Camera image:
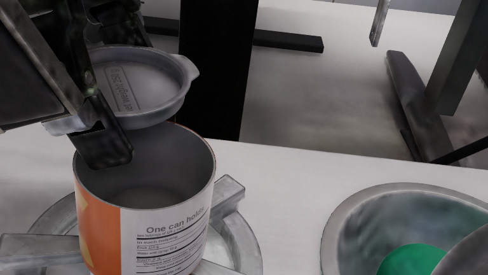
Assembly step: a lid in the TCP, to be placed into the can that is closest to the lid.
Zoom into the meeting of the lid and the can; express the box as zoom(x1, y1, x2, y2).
zoom(0, 5, 270, 275)
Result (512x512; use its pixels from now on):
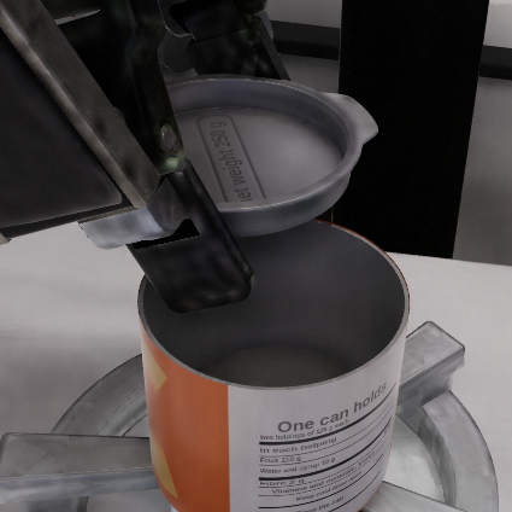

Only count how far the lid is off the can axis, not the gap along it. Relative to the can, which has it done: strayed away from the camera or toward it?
away

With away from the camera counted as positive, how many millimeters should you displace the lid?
-33 mm

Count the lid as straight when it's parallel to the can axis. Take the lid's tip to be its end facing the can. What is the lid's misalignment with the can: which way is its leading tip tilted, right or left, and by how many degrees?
Right, 2 degrees

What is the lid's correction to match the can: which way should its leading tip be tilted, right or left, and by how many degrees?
Left, 2 degrees

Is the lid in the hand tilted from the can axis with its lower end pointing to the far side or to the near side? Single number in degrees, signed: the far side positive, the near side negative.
-1

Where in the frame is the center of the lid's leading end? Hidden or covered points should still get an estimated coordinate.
(232, 167)

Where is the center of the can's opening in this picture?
(277, 294)

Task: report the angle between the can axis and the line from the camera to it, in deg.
49

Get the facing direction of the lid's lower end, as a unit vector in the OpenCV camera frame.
[-0.10, 0.79, 0.60]

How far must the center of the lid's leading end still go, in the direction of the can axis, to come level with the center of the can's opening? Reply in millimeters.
14 mm

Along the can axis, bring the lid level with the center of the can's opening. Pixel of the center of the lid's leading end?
(232, 212)

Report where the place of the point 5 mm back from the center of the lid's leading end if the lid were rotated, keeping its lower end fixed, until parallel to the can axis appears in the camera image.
(231, 150)
